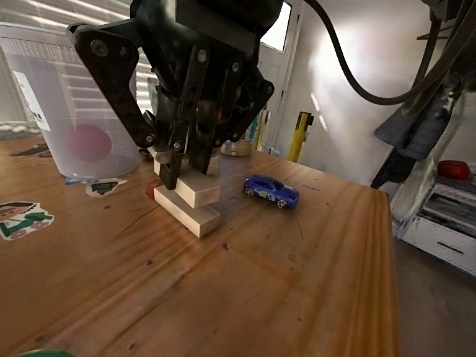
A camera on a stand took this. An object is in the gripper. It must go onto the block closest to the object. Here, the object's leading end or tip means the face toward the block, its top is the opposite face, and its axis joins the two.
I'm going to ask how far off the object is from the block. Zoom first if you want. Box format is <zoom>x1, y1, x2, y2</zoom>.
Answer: <zoom>110, 120, 250, 260</zoom>
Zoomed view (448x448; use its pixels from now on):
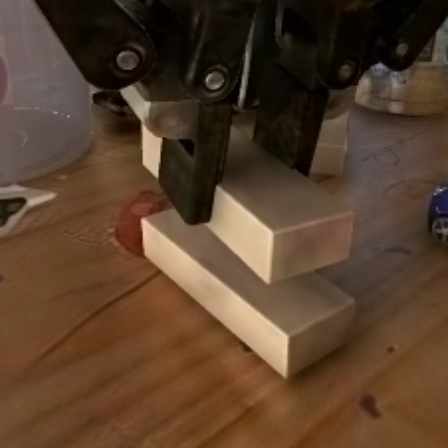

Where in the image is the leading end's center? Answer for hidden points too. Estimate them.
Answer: [236, 208]

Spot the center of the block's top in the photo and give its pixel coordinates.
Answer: [241, 255]

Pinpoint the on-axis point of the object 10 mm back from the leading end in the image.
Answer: [238, 176]

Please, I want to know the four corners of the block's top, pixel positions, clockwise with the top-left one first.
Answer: [139, 217], [208, 196], [357, 298], [286, 337]

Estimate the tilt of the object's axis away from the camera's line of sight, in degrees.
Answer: 62 degrees

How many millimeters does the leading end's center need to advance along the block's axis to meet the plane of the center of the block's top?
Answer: 16.9 mm

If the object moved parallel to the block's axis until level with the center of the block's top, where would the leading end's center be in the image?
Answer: [236, 257]

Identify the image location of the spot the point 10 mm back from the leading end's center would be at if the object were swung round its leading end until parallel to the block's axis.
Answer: [236, 177]

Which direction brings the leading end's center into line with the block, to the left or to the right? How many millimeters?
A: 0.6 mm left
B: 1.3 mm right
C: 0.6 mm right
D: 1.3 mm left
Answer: B

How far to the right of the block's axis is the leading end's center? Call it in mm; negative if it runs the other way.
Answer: -1.3

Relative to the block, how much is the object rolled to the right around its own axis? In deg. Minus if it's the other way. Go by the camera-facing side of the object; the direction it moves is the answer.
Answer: -6

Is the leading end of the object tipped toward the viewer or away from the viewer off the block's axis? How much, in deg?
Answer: Toward, 1 degree

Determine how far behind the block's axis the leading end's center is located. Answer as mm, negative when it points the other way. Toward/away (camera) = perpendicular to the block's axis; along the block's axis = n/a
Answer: -1.1

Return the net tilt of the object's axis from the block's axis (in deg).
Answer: 3 degrees
